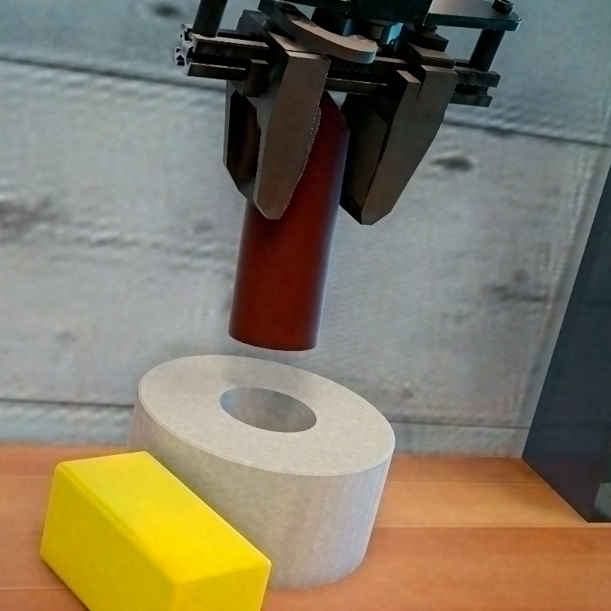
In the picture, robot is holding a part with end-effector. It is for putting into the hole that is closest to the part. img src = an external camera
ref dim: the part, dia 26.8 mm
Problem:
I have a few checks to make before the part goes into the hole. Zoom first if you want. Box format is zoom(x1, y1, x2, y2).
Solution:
zoom(60, 170, 410, 520)
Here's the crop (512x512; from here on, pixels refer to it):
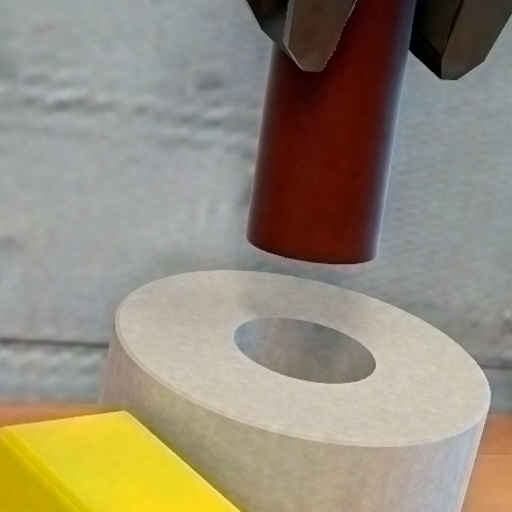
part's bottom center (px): (311, 247)
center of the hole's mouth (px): (305, 349)
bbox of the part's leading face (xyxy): [244, 228, 376, 266]
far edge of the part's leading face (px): (315, 231)
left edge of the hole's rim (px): (234, 333)
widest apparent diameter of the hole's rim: 145 px
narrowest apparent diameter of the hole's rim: 58 px
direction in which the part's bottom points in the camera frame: [-0.14, 0.97, 0.21]
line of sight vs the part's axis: 76 degrees
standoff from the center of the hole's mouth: 19.6 mm
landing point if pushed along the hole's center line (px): (290, 334)
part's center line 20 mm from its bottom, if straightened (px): (332, 155)
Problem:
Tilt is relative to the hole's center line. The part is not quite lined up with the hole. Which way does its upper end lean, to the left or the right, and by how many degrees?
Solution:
To the left, 5°
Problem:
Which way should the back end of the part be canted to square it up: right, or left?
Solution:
It should be canted right.
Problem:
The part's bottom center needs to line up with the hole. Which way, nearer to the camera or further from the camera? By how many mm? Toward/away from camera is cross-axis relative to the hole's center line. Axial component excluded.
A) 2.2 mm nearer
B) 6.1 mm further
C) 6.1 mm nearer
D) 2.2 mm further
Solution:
C
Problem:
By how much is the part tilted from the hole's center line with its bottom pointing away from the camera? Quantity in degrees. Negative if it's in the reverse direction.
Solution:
-7
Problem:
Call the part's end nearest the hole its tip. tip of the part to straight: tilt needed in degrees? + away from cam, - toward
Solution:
+7°
